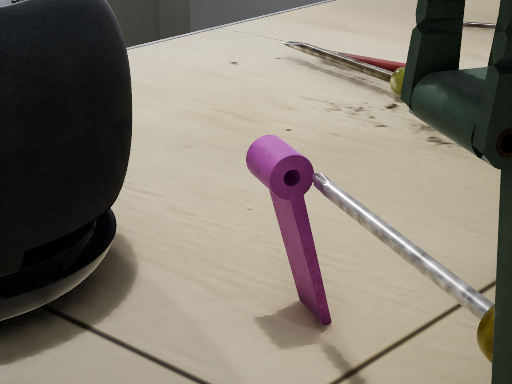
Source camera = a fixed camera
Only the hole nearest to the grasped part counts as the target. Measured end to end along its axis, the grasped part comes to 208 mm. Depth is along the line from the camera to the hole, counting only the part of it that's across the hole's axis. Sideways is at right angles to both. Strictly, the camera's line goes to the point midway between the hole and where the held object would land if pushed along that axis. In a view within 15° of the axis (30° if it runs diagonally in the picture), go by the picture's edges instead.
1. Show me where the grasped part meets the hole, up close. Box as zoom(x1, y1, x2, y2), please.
zoom(260, 120, 360, 220)
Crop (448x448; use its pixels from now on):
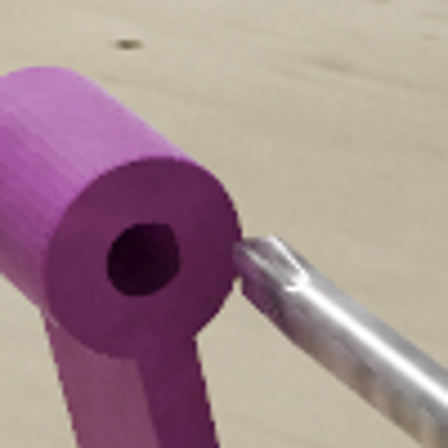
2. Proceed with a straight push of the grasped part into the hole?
No. Move the grasped part 5.5 mm toward the bottom of the picture and 5.7 mm toward the viewer. Then push it straight in.
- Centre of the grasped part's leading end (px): (239, 247)
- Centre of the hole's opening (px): (144, 259)
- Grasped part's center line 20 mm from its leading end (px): (345, 331)
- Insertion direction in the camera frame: [-0.36, -0.34, 0.87]
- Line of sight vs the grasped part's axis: 31 deg
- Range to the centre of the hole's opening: 40.1 cm
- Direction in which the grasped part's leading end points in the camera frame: [-0.36, -0.33, 0.87]
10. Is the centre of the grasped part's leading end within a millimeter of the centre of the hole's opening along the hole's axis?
Yes
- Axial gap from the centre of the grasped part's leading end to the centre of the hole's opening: 0.6 mm
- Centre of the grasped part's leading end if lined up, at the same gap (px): (148, 261)
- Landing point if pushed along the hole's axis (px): (236, 245)
